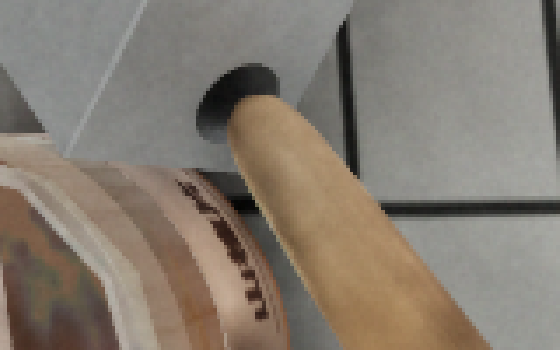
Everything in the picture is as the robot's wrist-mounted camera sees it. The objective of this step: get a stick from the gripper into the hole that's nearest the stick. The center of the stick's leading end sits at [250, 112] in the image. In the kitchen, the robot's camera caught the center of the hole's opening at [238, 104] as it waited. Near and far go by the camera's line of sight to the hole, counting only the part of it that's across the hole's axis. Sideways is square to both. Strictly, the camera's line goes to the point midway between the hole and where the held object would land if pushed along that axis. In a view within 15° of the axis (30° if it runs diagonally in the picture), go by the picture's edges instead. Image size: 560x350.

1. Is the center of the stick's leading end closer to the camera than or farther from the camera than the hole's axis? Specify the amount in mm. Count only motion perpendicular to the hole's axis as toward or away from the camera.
0.6 mm closer

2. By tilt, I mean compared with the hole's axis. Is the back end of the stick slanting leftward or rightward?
It slants leftward.

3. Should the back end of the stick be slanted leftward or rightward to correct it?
It should be slanted rightward.
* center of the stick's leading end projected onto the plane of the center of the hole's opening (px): [239, 99]

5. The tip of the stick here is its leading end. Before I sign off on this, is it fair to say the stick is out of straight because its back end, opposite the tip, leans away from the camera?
No

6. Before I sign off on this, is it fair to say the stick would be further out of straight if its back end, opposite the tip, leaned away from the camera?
No
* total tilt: 11.1°
